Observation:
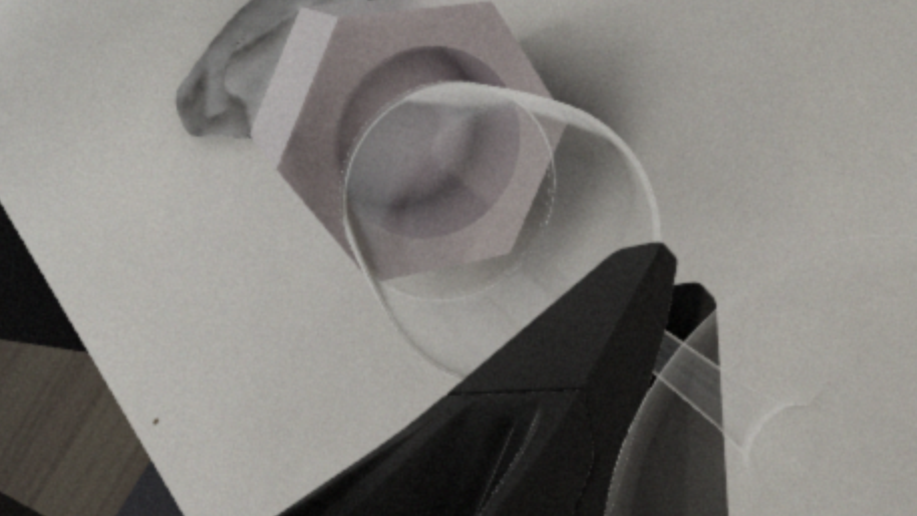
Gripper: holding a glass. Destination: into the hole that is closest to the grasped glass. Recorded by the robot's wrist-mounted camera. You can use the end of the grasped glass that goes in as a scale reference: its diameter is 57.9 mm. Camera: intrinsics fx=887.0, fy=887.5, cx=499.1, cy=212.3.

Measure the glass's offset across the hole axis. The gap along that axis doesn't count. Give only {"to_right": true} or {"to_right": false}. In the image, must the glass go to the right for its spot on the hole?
{"to_right": true}
